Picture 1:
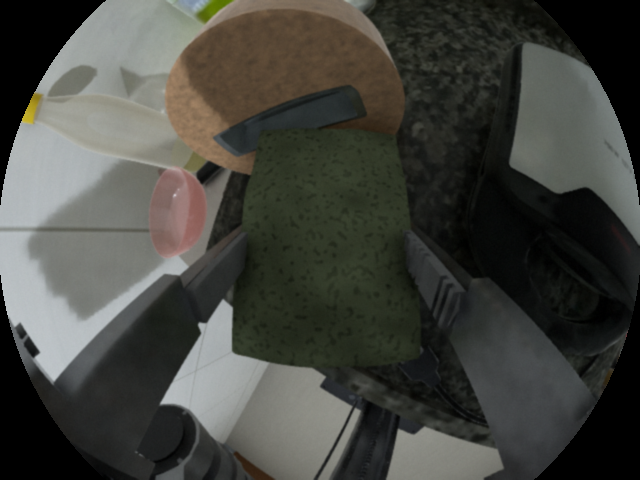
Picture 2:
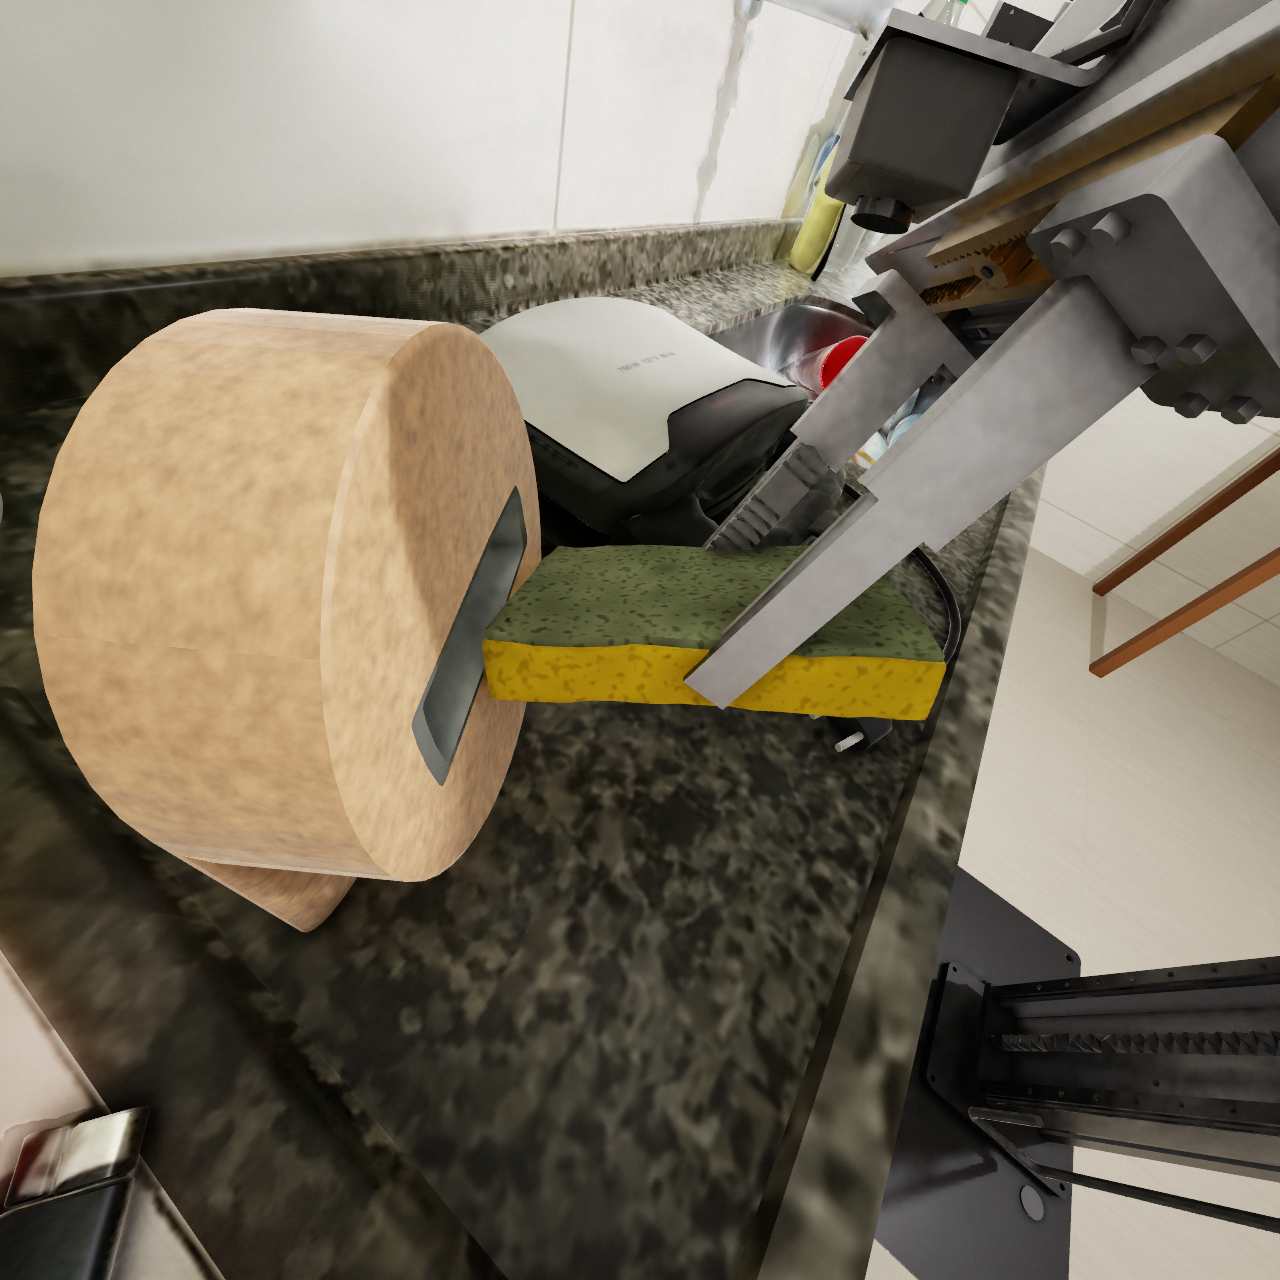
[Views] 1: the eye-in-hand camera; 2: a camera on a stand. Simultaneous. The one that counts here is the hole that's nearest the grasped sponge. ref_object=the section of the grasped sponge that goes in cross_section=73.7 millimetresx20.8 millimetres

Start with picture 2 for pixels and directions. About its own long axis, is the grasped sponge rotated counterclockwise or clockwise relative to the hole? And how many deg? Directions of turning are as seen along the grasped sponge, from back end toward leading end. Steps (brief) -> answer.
Across its leading end, its midline runs from [521, 577] to [528, 635]
Matched to the hole, that would run from [518, 583] to [531, 628]
So it's rolled about 21° clockwise
So: Clockwise, 21°
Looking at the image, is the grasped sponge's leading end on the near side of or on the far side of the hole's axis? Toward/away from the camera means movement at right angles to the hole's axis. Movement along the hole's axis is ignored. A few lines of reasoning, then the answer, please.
Picture 2: leading end at [525, 607], hole at [484, 611]
Picture 1: leading end at [327, 138], hole at [281, 124]
Let g be the gap along the axis, d the offset away from picture 2's camera, and s the offset downward in picture 2
s ≈ -2.2 mm
In picture 2 it looks 11.8 mm out along the axis: 0.95 g + 0.32 d = 11.8
In picture 1 it looks 25.3 mm across the axis (right is positive): 0.98 d - 0.21 s = 25.3
Solving: g = 3.9 mm, d = 25.3 mm
So: Far side
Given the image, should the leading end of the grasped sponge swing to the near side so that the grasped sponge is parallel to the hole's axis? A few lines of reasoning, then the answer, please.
If it were straight, the grasped sponge would be seen about 76° from end-on
It's seen about 73° from end-on
Its back end leans 76 - 73 = 3° to the near side, so its leading end points to the far side
So: Yes
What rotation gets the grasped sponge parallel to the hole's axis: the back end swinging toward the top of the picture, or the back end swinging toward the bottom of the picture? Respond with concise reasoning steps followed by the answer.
Leading end at [525, 607]
50 mm back along its center line: [687, 613]
If it were straight, that would be at [686, 621]
The difference has a component of 7.5 px toward the top of the picture
At about 3.3 px/mm, that's 7.5 / 3.3 = 2.3 mm
Its back end leans asin(2.3 / 50) = 3° that way, so its leading end points toward the bottom of the picture
So: Down
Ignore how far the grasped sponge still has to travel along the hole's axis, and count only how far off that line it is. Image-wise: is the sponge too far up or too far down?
Too far up
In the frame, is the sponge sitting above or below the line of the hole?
Above
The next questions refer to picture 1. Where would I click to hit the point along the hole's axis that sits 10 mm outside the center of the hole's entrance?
[280, 138]
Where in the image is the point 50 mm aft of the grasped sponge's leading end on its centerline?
[326, 223]
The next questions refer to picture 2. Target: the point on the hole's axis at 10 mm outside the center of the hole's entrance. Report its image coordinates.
[523, 614]
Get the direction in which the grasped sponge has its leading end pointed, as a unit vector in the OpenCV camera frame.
[-1.00, -0.04, 0.08]
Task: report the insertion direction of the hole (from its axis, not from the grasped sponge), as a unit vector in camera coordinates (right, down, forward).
[-1.00, -0.09, 0.02]
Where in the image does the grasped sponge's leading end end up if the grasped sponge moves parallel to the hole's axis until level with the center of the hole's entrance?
[512, 606]
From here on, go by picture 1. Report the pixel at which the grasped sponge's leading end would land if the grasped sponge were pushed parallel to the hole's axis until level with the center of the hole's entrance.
[327, 133]
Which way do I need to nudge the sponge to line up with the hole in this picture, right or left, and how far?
Left, 24.7 mm
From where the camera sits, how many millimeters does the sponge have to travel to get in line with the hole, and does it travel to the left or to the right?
24.7 mm, to the left
